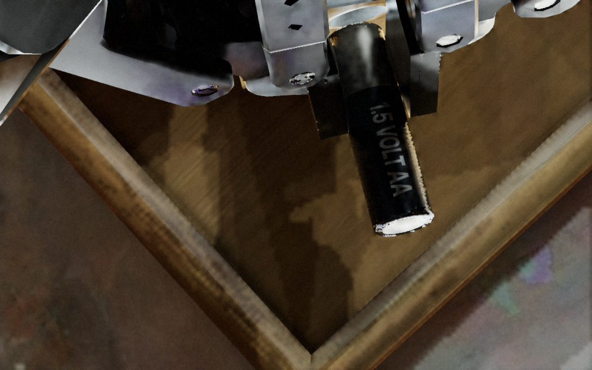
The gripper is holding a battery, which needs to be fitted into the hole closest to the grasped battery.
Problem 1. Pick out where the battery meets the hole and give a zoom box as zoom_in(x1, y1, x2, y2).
zoom_in(170, 0, 440, 270)
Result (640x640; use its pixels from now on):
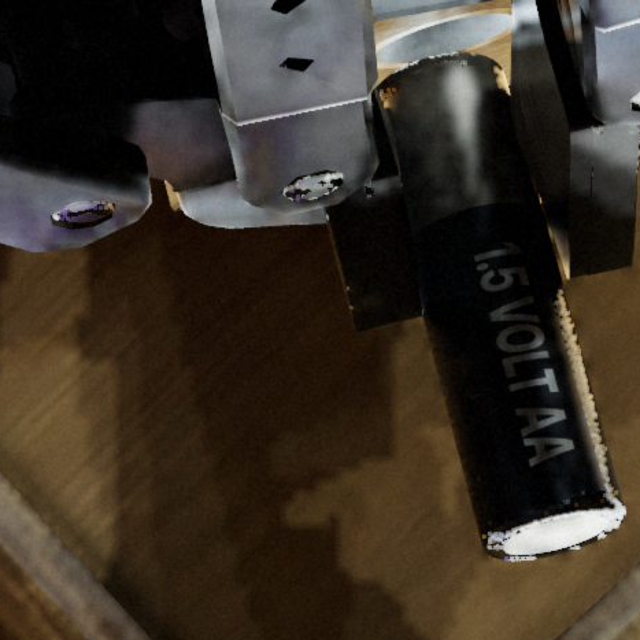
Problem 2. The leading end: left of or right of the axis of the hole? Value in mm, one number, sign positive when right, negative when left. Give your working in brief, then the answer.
Leading end at (432, 75), hole at (444, 39)
Gap along the axis ≈ 3.1 mm
Pushed straight in, it lands at (424, 45)
Its miss has a component of 21.0 px left
Scale that way ≈ 9.9 px/mm
Offset = 21.0 / 9.9 = 2.1 mm
So: -2.1
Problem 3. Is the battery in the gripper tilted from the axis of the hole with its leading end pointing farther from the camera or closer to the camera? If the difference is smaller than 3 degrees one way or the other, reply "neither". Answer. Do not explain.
Farther
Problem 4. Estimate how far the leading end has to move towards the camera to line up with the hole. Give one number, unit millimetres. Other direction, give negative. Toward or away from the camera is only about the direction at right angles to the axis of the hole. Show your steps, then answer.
Leading end at (432, 75), hole at (444, 39)
Gap along the axis ≈ 3.1 mm
Pushed straight in, it lands at (424, 45)
Its miss has a component of 0.7 px farther from the camera
Scale that way ≈ 2.15 px/mm
Offset = 0.7 / 2.15 = 0.3 mm
So: 0.3
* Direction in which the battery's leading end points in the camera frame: [-0.22, -0.91, 0.34]
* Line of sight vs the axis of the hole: 78 degrees
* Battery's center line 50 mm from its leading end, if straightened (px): (561, 552)
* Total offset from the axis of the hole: 2.2 mm
